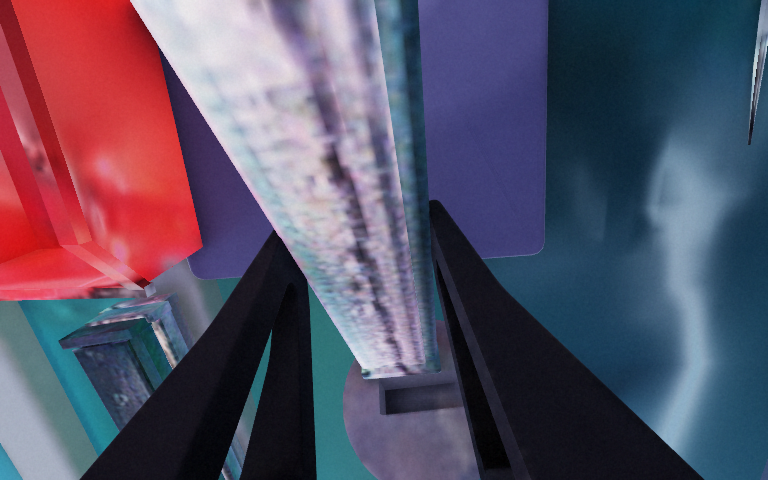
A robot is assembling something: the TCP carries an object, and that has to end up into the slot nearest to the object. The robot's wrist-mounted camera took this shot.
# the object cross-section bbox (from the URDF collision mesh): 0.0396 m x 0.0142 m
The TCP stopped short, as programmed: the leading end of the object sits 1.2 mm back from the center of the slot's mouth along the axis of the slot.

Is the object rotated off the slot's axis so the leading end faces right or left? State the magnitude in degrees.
1° left
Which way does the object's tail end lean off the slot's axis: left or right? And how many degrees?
1° right
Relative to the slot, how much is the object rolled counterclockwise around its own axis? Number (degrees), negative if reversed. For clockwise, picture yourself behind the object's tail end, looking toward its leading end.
-1
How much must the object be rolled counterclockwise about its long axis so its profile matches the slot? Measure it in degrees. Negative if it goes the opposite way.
1
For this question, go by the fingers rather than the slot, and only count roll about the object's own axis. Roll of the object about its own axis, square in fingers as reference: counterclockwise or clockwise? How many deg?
2° clockwise
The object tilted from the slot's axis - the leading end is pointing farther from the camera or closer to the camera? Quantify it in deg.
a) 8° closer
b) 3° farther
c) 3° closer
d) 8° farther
b
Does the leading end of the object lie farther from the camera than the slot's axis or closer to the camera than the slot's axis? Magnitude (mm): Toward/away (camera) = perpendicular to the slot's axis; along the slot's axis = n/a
17 mm farther
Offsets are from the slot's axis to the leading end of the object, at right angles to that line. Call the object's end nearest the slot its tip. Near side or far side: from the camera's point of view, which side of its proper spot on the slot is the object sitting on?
Far side
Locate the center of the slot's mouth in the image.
[421, 391]
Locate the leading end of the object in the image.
[401, 362]
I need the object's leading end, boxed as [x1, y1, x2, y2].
[363, 345, 441, 380]
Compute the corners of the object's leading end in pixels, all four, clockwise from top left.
[363, 352], [437, 345], [441, 373], [363, 380]
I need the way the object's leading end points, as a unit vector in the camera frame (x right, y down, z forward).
[0.15, 0.63, 0.76]
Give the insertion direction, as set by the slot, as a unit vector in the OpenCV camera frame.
[0.18, 0.67, 0.72]
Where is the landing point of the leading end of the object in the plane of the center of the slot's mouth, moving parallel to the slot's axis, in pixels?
[401, 363]
